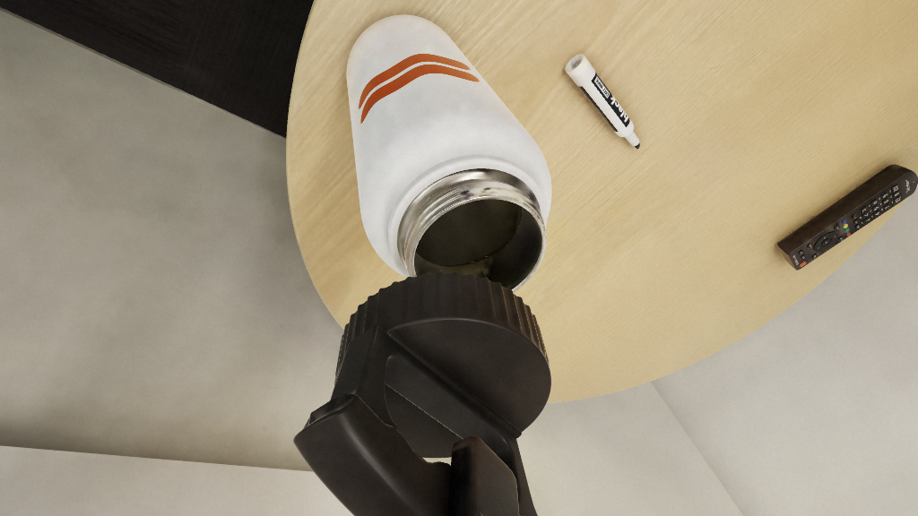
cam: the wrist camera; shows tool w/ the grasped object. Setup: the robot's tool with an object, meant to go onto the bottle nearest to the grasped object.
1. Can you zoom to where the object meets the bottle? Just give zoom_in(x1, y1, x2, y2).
zoom_in(140, 106, 550, 516)
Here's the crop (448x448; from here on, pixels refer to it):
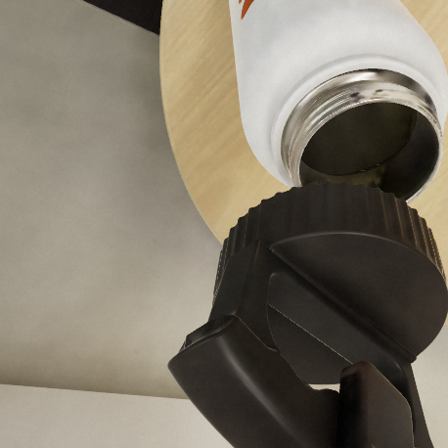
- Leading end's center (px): [329, 266]
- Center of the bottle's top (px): [371, 165]
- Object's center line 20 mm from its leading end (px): [332, 317]
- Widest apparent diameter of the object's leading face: 217 px
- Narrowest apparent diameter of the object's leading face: 152 px
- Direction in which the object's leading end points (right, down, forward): [-0.07, -0.57, 0.82]
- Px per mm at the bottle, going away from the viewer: 2.0
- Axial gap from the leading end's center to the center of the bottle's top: 36.3 mm
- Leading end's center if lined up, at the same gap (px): [400, 235]
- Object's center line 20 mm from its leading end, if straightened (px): [343, 319]
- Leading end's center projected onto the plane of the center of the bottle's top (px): [311, 192]

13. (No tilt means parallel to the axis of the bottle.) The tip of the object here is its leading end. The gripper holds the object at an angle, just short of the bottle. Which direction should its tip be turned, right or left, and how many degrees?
Left, 8 degrees

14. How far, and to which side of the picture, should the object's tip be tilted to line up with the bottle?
8° to the left

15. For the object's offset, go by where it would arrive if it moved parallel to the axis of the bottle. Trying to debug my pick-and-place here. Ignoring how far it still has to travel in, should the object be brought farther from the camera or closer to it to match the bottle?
Closer

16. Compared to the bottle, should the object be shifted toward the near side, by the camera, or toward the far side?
Toward the near side, 3.4 mm.

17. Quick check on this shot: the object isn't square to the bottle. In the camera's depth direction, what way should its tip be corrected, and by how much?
Toward the camera, 6°

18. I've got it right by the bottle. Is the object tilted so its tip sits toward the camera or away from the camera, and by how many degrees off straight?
Tip away from the camera, 6°
